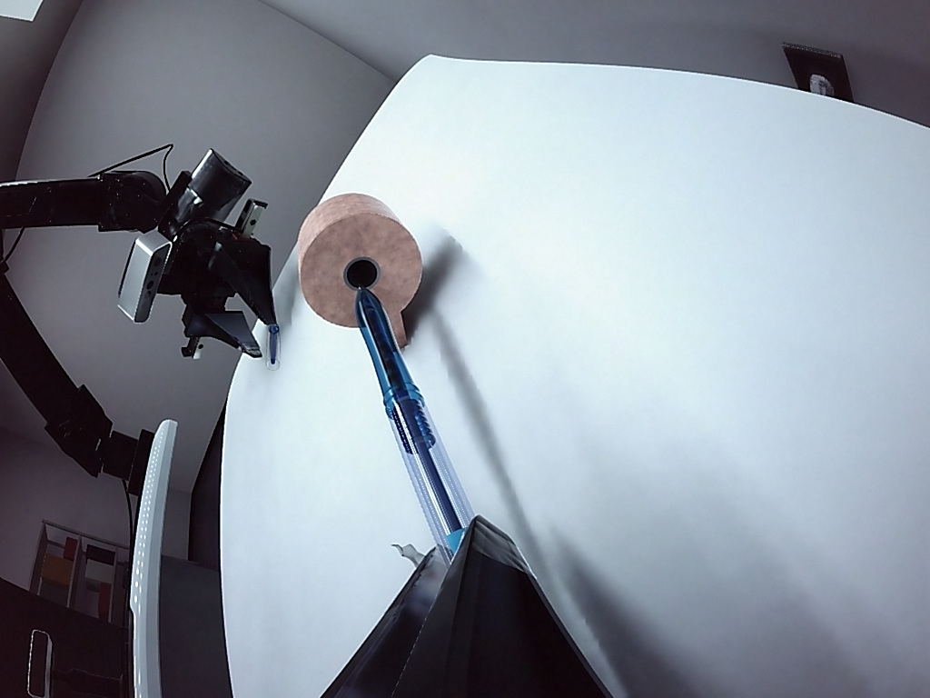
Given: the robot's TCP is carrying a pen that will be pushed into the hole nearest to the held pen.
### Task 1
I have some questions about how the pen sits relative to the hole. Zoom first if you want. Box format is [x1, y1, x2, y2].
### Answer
[300, 240, 400, 340]
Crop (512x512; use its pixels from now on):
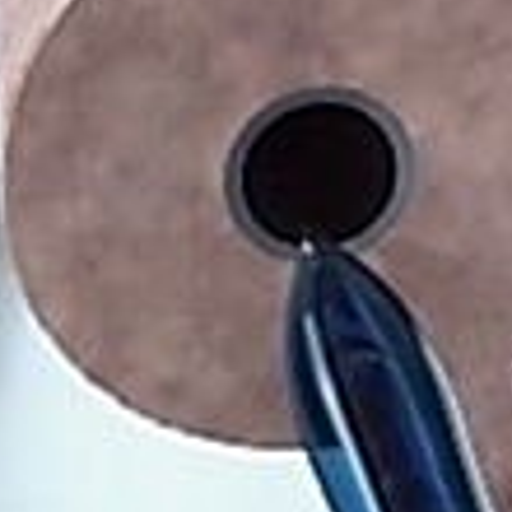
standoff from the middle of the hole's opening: 2.0 mm
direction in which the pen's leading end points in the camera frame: [-0.38, -0.67, 0.63]
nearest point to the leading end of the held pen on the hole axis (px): (324, 188)
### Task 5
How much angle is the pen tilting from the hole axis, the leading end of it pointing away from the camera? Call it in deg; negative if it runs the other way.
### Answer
-10
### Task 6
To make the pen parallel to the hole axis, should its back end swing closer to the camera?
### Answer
yes
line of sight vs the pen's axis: 37 degrees
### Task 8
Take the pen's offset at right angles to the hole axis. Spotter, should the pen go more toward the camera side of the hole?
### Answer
Yes
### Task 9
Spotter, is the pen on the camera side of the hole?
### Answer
No
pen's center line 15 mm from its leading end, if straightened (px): (343, 323)
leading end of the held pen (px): (306, 223)
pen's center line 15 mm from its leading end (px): (354, 358)
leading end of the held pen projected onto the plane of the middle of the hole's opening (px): (302, 210)
